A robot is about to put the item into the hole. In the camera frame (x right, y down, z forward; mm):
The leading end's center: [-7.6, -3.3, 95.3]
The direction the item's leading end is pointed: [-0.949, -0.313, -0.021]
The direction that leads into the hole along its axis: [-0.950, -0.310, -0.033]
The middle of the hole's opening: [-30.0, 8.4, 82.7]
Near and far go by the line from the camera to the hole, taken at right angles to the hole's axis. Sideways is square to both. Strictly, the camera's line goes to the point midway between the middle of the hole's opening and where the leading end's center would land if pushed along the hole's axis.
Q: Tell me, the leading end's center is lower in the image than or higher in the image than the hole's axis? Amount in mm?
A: 19.1 mm higher
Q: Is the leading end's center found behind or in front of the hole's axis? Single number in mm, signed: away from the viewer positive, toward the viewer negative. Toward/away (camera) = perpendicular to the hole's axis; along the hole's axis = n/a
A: 10.3
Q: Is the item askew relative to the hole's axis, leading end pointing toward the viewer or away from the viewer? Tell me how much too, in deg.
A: 1° away
